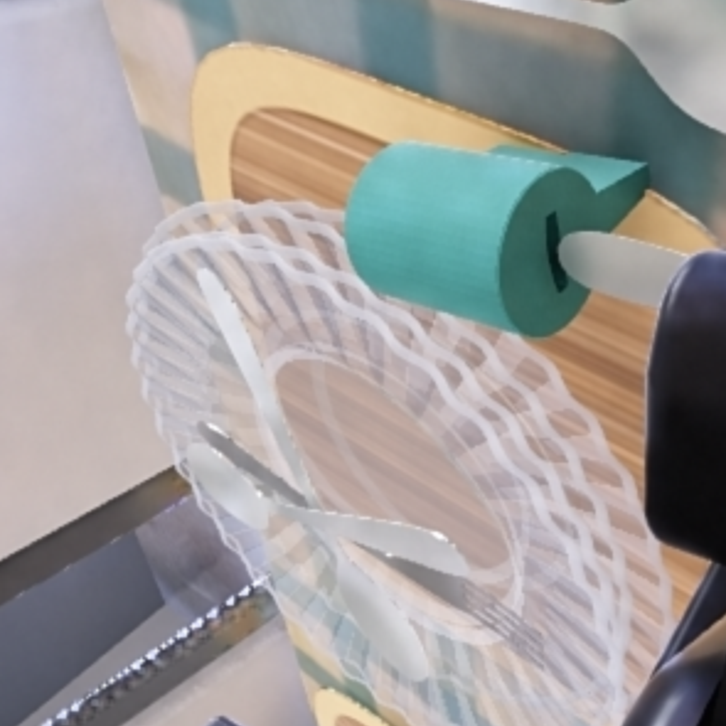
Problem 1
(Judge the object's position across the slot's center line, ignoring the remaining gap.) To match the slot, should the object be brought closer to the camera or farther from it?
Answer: Farther
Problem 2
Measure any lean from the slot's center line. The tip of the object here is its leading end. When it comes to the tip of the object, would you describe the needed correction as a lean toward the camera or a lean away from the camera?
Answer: Away
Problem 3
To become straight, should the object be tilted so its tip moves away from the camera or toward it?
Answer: It should be tilted so its tip moves away from the camera.
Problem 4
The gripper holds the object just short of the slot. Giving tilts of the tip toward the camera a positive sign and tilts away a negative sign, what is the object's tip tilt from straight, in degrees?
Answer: +5°
